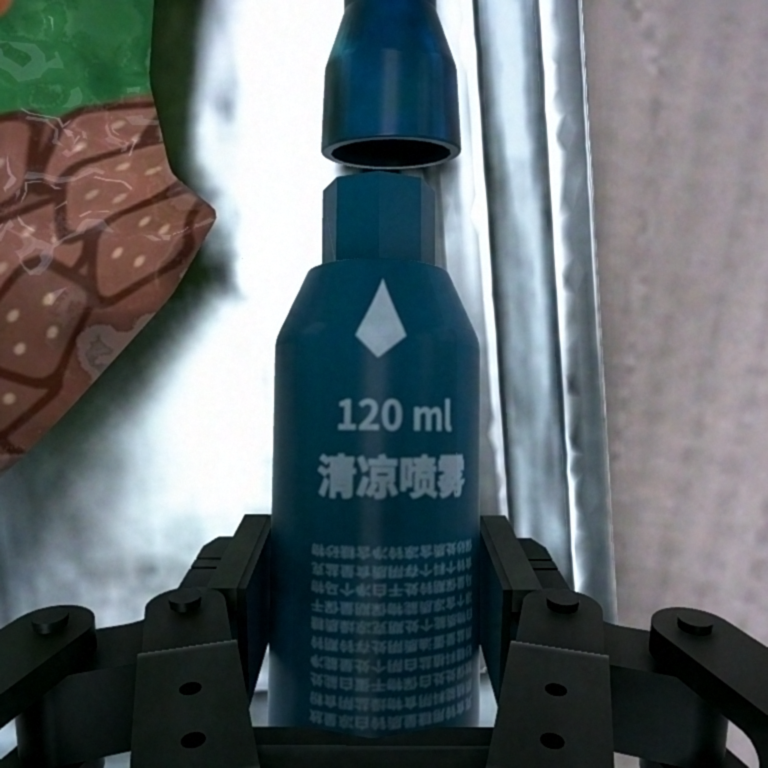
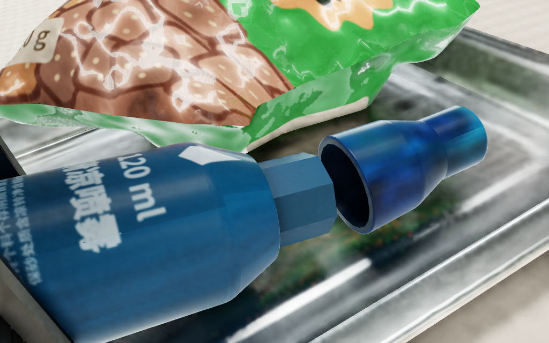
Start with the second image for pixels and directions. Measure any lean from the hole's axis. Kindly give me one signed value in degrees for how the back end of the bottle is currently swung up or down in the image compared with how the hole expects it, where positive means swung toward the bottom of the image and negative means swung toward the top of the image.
-7°
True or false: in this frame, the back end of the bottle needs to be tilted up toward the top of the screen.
False
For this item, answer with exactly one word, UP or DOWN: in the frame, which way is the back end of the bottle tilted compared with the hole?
UP
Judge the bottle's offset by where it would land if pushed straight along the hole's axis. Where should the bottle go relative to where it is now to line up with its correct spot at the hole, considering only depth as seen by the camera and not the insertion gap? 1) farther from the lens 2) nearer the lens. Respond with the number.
2
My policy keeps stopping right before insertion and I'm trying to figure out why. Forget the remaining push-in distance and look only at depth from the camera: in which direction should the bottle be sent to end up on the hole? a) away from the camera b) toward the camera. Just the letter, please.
b
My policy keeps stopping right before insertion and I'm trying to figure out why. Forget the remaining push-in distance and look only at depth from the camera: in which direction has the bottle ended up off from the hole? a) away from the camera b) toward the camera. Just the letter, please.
a
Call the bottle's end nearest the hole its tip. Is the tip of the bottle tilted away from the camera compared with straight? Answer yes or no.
yes
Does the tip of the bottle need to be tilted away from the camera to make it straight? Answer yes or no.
no
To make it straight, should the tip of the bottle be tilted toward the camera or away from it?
The tip should be tilted 5° toward the camera.
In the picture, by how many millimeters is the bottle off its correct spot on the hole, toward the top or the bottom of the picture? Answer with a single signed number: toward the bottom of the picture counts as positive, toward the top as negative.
-1 mm
